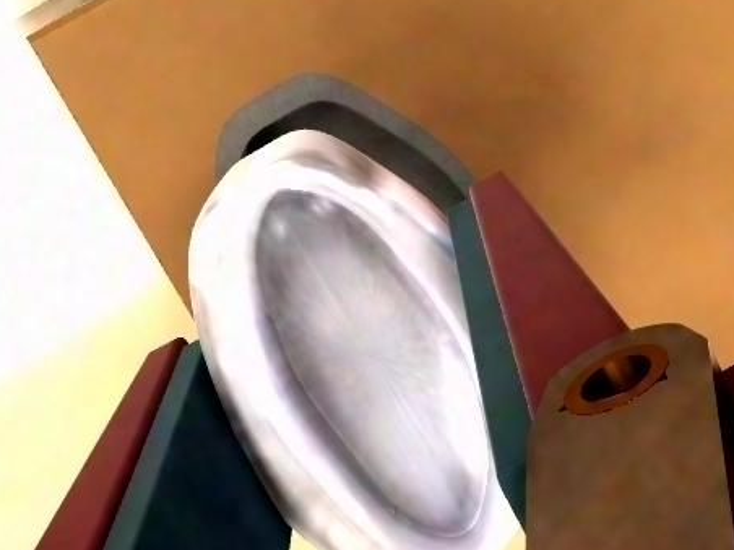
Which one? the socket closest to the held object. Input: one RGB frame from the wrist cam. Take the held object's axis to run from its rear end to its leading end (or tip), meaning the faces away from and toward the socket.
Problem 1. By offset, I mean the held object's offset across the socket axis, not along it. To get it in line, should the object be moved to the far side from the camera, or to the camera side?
To the far side from the camera, 2.5 mm.
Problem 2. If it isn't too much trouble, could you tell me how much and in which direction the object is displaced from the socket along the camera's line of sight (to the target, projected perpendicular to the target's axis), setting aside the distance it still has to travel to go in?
2.5 mm toward the camera
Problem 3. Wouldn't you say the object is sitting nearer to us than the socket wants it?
Yes
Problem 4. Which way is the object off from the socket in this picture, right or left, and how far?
Left, 0.9 mm
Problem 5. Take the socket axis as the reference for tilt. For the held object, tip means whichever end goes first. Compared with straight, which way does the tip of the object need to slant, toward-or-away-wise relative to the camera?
Toward the camera
